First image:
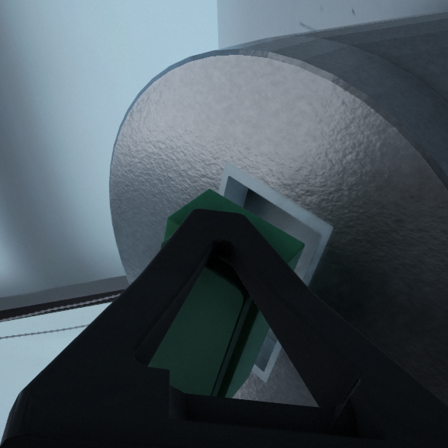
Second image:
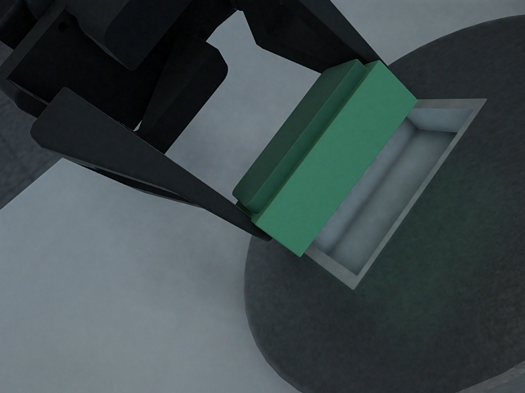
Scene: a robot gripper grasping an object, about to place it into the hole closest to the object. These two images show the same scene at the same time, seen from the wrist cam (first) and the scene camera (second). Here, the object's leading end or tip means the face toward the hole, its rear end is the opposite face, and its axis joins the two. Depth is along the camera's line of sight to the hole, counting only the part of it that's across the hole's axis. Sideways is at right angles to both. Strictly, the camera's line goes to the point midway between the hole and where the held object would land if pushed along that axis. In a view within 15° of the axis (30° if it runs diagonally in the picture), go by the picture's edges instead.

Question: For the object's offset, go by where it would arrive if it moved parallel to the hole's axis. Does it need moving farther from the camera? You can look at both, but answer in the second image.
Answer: No.
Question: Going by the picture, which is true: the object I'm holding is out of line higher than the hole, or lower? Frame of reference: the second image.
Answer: lower
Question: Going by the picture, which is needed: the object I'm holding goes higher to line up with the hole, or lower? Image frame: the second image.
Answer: higher
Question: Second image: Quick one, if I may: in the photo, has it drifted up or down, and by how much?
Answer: Down, 8.2 mm
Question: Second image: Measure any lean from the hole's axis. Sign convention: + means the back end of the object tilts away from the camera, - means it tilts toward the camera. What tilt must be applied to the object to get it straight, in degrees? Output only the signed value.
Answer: -7
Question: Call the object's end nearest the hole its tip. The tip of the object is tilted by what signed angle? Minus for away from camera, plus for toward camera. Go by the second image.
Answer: +7°
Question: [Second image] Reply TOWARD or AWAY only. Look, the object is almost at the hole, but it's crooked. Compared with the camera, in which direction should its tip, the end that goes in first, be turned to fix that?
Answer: AWAY
